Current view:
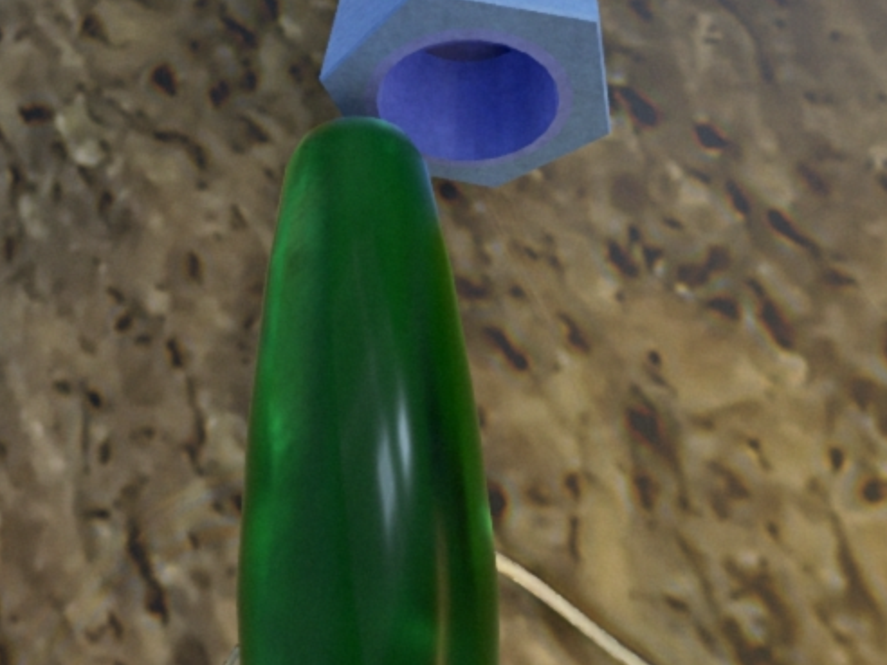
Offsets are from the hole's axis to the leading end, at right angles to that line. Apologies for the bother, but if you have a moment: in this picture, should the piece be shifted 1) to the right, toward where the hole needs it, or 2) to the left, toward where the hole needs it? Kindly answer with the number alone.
1
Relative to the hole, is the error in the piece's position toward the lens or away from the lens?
Away from the lens
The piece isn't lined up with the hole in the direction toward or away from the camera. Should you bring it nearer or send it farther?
Nearer
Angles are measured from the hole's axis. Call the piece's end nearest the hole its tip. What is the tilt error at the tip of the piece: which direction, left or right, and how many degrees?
Left, 9.8°
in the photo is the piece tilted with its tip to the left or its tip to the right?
left
